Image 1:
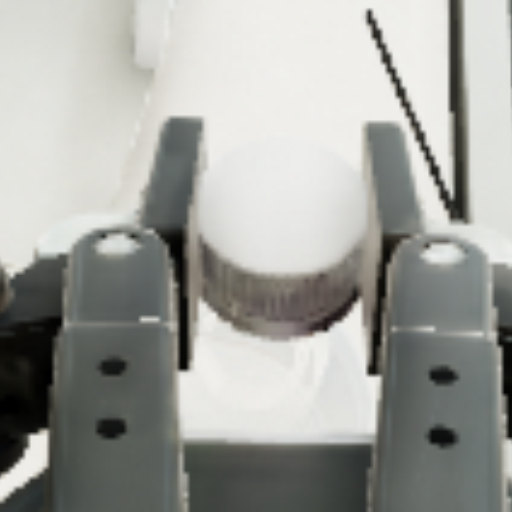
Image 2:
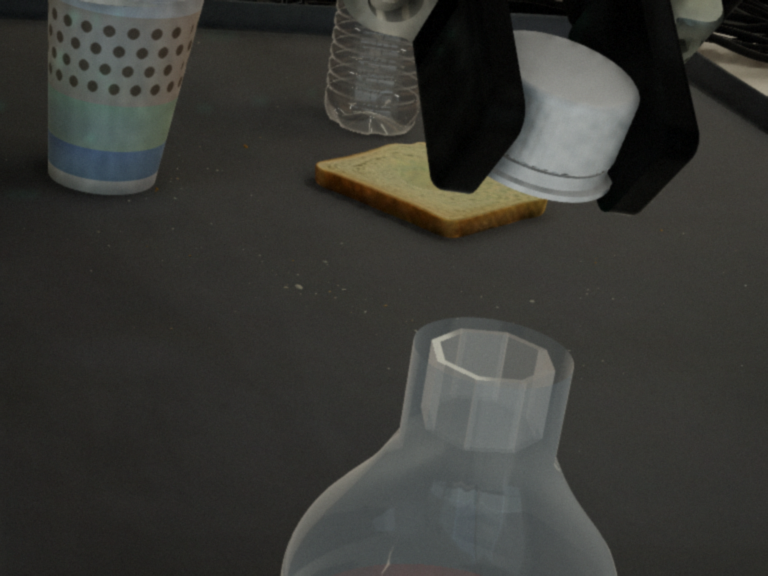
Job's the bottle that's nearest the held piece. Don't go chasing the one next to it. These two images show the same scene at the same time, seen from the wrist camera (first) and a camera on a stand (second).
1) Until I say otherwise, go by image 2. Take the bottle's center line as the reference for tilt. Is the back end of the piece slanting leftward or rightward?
It slants rightward.
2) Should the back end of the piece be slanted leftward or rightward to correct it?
It should be slanted leftward.
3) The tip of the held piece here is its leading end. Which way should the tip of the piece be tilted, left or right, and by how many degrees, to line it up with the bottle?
Right, 11 degrees
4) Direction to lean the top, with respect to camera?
Away from the camera.
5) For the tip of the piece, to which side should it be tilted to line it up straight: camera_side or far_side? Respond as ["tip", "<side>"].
["tip", "camera_side"]
